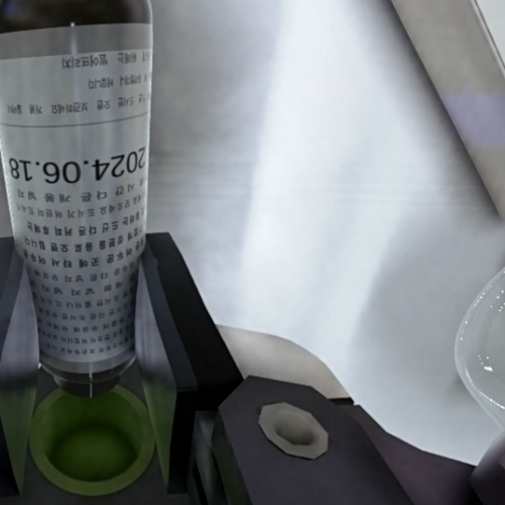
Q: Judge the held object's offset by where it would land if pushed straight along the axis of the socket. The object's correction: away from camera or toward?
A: Toward the camera.
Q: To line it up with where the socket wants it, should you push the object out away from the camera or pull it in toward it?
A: Pull in
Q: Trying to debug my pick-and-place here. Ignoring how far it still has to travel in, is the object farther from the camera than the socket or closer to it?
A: Farther
